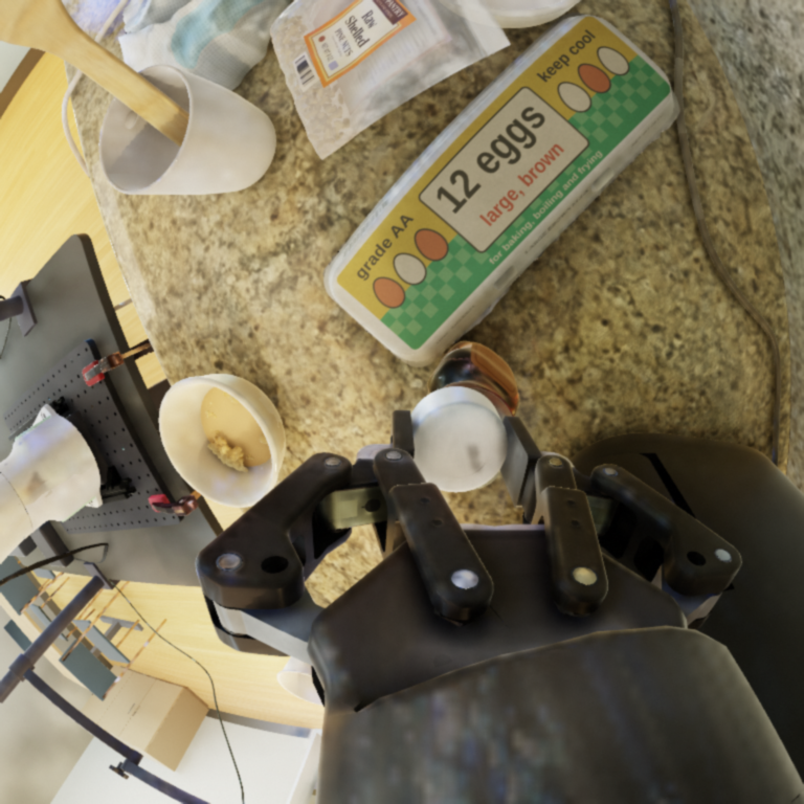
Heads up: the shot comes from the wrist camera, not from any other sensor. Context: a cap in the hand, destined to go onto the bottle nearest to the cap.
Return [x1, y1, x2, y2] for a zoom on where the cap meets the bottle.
[320, 270, 580, 530]
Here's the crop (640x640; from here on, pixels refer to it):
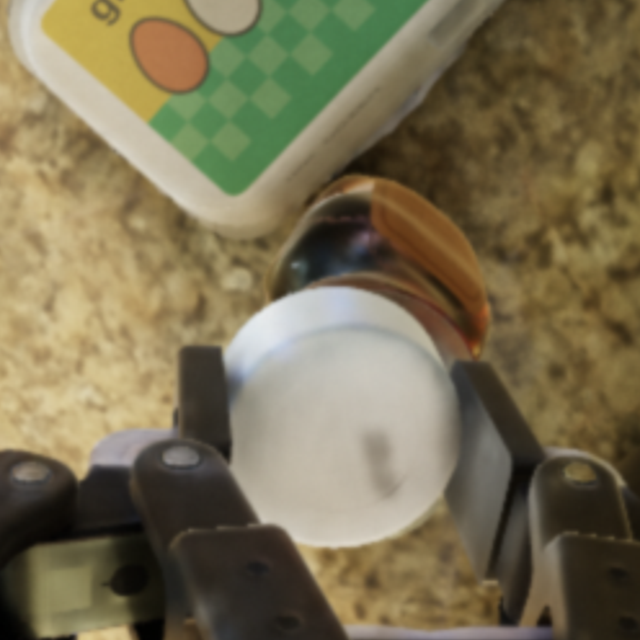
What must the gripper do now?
Tilt the cap's back end 10° left and 7° away from the camera, pivoting on its leading end. Move the cap 7.6 mm right and 23.0 mm away from the camera. Then slide it straight on.
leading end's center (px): (330, 399)
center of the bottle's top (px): (361, 470)
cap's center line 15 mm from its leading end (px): (340, 432)
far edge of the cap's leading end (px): (319, 503)
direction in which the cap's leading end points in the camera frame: [0.00, -0.29, 0.96]
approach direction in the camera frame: [0.19, -0.39, 0.90]
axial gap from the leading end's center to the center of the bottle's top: 15.7 mm
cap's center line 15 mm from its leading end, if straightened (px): (322, 441)
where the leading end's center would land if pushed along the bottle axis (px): (336, 361)
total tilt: 12°
